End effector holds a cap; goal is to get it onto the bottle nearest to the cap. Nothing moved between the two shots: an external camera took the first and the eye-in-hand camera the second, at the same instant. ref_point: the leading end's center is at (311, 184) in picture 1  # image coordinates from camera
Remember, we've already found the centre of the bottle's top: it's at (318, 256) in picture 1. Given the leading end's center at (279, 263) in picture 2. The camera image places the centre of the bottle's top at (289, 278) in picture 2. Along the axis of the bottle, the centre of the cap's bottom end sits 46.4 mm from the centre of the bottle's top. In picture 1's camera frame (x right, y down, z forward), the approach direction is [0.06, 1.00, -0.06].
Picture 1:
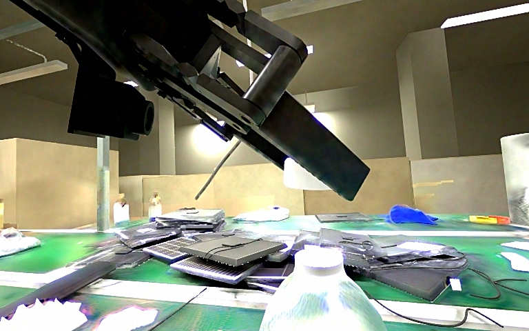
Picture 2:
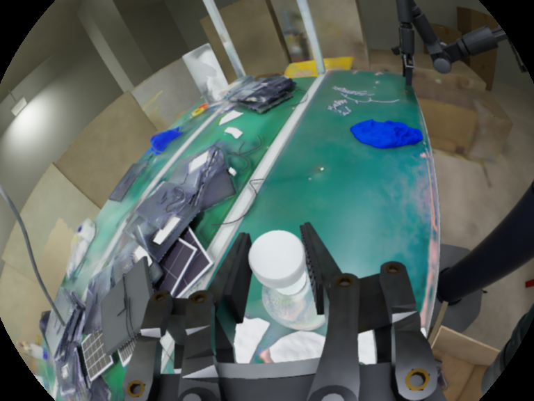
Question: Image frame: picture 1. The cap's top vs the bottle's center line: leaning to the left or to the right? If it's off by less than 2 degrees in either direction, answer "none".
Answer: right
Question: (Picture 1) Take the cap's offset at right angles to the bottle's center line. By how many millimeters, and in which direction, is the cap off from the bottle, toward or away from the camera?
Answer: 3.9 mm toward the camera
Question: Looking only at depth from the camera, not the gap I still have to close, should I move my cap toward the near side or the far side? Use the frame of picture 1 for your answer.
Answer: Toward the far side.
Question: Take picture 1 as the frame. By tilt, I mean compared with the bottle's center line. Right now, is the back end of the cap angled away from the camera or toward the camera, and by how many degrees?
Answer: Toward the camera, 7.0 degrees
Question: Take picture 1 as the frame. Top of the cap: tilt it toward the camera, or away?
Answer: Away
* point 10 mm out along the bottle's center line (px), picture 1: (317, 240)
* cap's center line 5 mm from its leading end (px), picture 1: (311, 177)
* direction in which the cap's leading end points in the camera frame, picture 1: [0.01, 1.00, 0.07]
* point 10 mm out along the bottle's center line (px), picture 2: (286, 275)
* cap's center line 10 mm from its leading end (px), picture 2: (277, 258)
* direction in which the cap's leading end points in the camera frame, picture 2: [0.17, 0.62, 0.76]
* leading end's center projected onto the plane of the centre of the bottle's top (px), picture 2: (292, 280)
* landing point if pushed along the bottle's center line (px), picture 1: (317, 259)
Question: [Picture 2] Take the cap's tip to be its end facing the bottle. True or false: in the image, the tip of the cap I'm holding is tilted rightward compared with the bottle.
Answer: False
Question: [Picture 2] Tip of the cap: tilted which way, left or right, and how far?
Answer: 8.1° to the left
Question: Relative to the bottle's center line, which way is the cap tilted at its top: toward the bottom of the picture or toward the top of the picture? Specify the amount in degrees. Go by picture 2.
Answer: 0.8 degrees up
